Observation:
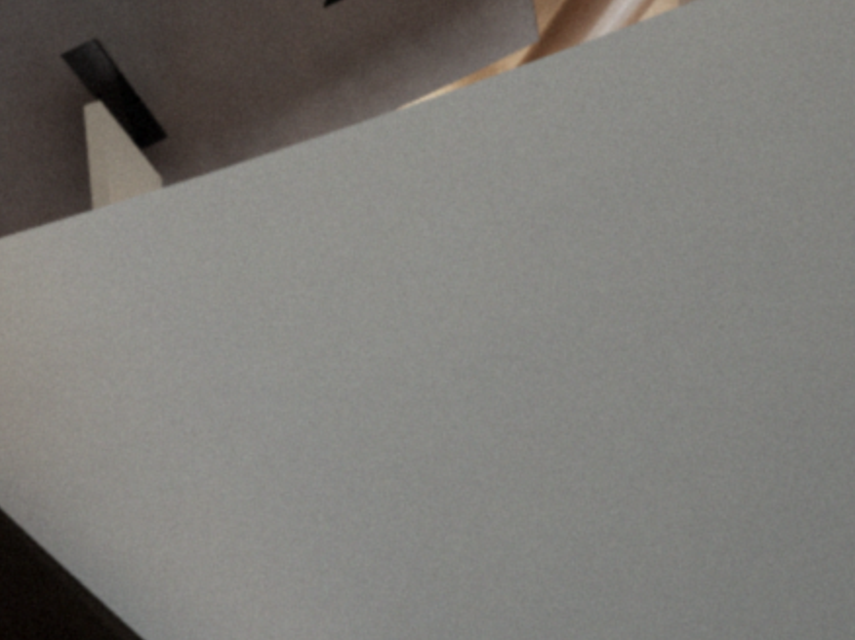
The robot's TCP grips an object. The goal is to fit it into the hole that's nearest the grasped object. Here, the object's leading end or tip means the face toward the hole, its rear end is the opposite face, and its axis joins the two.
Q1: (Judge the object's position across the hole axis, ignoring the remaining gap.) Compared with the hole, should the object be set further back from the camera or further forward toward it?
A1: Further forward
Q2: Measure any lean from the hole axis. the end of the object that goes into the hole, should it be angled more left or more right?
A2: left
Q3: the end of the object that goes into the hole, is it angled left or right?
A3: right
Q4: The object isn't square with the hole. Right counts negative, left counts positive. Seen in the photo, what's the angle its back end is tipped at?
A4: 6.3°
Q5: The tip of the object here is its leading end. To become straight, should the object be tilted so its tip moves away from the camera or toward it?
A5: It should be tilted so its tip moves away from the camera.
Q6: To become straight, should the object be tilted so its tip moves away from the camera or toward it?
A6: It should be tilted so its tip moves away from the camera.
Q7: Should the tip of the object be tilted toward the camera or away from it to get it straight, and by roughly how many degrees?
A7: Away from the camera, 3.4°
